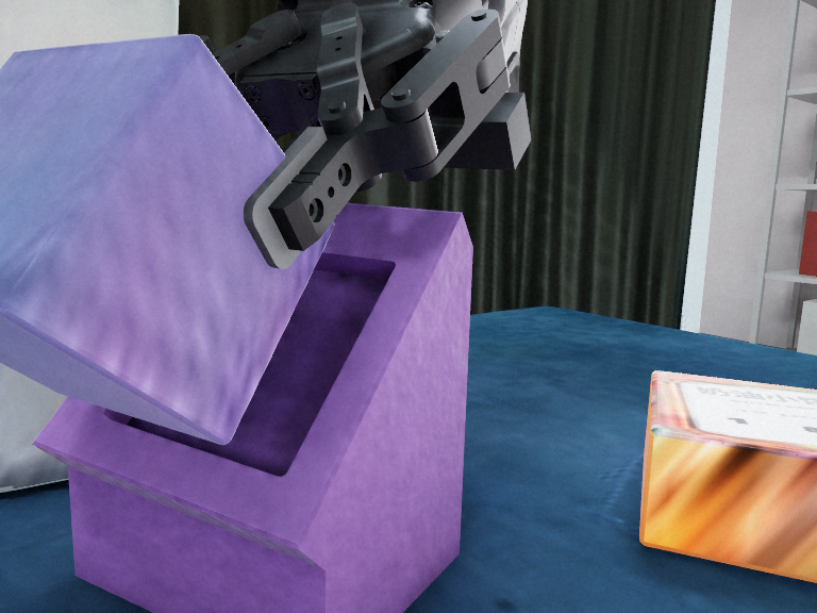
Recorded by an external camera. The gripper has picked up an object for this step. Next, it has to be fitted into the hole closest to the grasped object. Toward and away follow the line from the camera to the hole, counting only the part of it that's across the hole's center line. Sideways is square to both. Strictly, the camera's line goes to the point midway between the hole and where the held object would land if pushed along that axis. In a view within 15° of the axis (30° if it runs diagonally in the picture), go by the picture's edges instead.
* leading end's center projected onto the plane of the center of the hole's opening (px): [221, 335]
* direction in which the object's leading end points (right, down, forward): [0.35, 0.51, 0.79]
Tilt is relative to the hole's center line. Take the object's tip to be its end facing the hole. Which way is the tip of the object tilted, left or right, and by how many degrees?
Right, 6.5 degrees
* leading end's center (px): [199, 311]
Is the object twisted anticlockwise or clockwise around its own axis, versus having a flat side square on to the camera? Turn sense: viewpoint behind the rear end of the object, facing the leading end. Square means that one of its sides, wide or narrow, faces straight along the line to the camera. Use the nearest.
anticlockwise
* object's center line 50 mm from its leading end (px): [77, 208]
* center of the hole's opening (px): [250, 338]
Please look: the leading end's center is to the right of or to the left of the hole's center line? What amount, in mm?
left, 6.2 mm
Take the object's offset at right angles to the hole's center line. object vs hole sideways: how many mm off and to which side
6.2 mm, left
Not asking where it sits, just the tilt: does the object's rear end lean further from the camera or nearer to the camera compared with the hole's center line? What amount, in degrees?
nearer, 2.3°
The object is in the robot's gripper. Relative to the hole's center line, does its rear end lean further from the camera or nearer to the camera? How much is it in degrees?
nearer, 2.3°
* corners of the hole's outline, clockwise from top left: [226, 240], [397, 262], [284, 478], [100, 416]
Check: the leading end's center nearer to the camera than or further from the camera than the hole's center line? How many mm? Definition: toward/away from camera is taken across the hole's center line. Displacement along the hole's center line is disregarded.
further, 9.7 mm
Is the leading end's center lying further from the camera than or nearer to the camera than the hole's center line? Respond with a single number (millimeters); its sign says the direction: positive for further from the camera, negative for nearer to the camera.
9.7
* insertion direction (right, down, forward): [0.29, 0.61, 0.74]
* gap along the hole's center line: 13.1 mm
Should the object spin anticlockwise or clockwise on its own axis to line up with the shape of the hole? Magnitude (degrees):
clockwise, 0.3°
